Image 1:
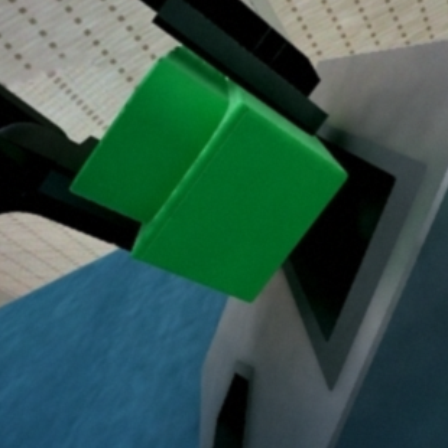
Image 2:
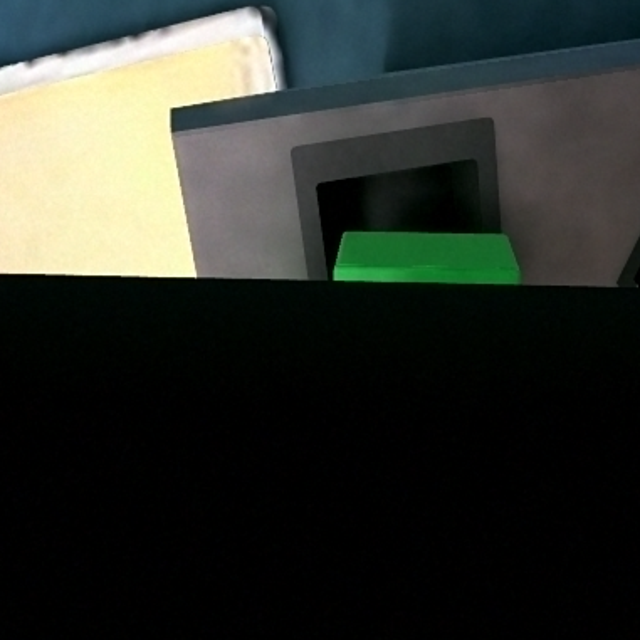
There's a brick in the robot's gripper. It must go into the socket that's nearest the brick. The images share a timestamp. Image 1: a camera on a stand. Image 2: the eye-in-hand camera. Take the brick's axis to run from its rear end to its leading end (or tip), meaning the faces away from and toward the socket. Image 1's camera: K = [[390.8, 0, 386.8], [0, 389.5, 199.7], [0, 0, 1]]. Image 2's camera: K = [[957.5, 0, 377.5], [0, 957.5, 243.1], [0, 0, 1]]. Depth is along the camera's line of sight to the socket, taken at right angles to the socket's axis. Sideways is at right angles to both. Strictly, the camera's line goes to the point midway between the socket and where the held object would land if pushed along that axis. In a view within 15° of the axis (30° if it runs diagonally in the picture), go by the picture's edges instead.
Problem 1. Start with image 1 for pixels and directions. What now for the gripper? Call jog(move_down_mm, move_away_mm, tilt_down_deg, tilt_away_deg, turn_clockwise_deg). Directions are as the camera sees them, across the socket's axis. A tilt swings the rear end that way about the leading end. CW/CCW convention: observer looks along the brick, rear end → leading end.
jog(3.4, -9.6, 13, 6, -7)
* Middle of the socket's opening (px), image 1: (317, 209)
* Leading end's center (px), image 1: (277, 183)
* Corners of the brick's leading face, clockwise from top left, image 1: (293, 109), (349, 176), (250, 305), (236, 186)
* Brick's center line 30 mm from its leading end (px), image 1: (161, 114)
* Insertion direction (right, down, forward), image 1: [0.83, 0.29, 0.47]
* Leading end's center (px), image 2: (421, 384)
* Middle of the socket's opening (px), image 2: (412, 320)
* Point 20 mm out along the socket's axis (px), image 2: (438, 360)
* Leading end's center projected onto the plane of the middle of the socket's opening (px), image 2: (410, 364)
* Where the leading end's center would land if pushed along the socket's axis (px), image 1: (309, 193)
